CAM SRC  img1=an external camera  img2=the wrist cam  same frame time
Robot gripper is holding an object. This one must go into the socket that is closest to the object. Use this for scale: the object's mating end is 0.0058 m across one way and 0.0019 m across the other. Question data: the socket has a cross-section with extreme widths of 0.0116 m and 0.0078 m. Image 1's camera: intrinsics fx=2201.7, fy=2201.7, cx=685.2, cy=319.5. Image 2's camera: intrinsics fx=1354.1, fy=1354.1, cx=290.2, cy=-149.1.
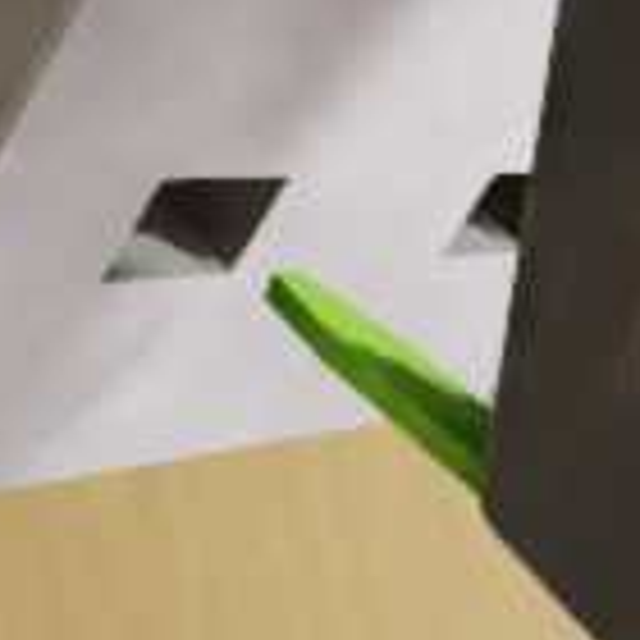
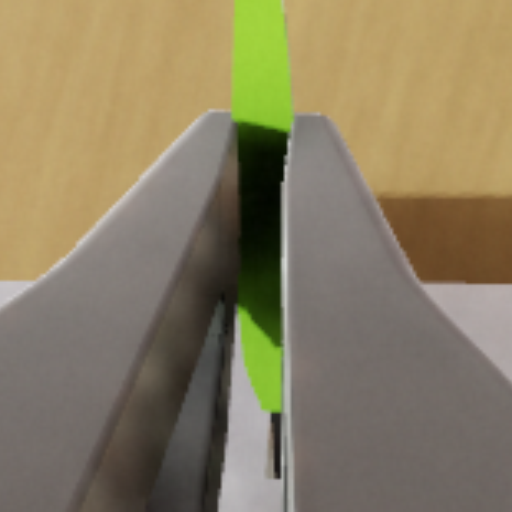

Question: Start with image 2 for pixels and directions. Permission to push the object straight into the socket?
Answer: No. Swing the object's back end 7° away from the camera, pivoting on its leading end. Twist it 2° clockwise, as seen from its back end. Move the object 5 mm right. Then slide it straight in.
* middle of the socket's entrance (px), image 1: [198, 228]
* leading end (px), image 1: [278, 283]
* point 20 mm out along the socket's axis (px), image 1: [414, 450]
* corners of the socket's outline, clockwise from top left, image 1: [162, 179], [290, 177], [230, 273], [100, 283]
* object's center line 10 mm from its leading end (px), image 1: [390, 373]
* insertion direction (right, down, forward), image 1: [-0.69, -0.65, 0.32]
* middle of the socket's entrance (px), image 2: [329, 444]
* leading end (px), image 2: [273, 402]
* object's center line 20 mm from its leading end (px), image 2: [264, 261]
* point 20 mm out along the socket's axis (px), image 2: [322, 284]
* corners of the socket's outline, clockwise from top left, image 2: [270, 409], [390, 411], [391, 480], [264, 478]
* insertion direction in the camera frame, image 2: [0.04, 0.89, 0.44]
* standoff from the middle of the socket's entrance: 4 mm
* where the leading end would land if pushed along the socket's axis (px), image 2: [275, 429]
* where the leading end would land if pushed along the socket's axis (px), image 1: [241, 245]
